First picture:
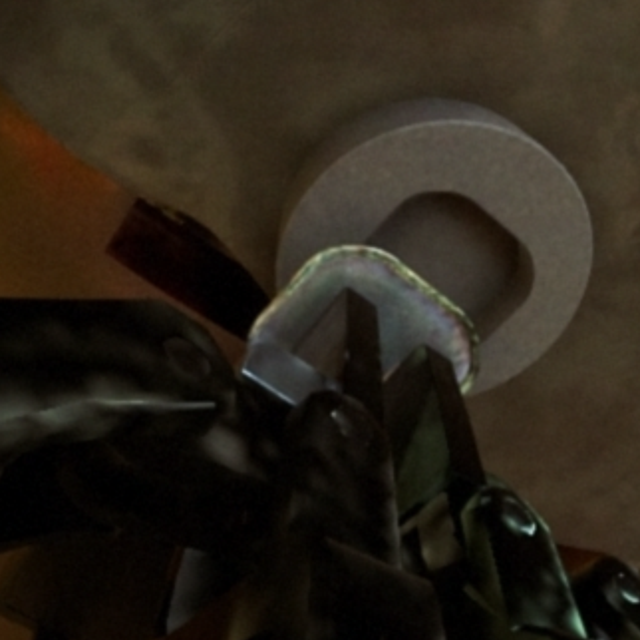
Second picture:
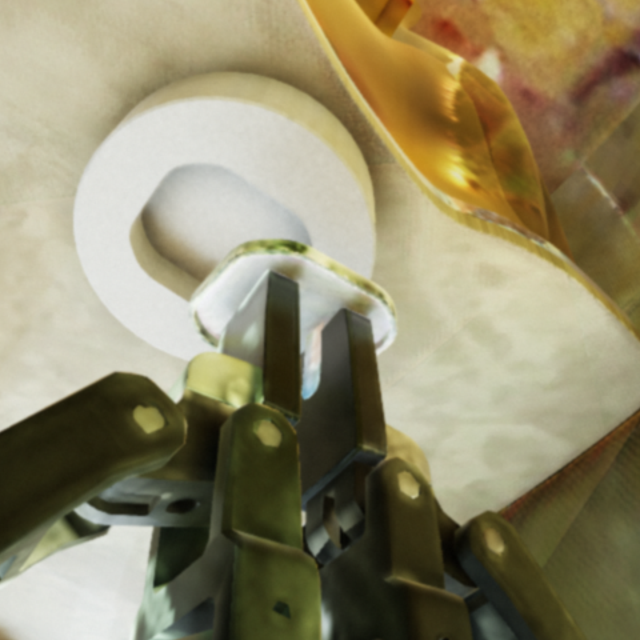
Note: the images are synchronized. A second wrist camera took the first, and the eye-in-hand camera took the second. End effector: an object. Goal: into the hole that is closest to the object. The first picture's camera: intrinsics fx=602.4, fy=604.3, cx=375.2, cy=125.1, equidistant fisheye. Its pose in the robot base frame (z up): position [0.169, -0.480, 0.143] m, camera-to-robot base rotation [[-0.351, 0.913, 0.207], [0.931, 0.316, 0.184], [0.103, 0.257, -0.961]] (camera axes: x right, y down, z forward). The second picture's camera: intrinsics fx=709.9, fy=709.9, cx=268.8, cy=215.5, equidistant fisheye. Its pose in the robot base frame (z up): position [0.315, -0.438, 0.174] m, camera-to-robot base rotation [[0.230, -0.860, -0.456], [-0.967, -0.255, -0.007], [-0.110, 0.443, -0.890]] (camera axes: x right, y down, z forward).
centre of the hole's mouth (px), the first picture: (442, 281)
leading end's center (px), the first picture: (364, 353)
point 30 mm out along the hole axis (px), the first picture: (473, 356)
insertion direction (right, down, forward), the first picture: [-0.10, -0.26, 0.96]
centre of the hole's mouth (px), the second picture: (219, 246)
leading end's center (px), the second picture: (293, 313)
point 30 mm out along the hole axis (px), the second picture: (195, 314)
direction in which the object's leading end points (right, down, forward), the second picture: [0.10, -0.63, 0.77]
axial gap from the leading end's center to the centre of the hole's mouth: 29 mm
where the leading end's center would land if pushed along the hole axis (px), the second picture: (302, 247)
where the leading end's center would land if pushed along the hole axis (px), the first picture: (353, 280)

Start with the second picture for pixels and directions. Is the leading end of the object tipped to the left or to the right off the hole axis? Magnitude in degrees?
3° left

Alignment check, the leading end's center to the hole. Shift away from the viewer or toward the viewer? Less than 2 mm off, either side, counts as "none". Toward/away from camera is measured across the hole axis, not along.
away

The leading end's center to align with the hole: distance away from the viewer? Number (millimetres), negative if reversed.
5

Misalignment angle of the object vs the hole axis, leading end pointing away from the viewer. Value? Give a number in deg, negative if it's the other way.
-13

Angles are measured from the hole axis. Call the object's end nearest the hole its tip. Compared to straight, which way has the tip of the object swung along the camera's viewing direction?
Toward the camera

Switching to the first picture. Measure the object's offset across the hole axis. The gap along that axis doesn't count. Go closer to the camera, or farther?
Farther.

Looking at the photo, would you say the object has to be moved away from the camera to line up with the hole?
Yes
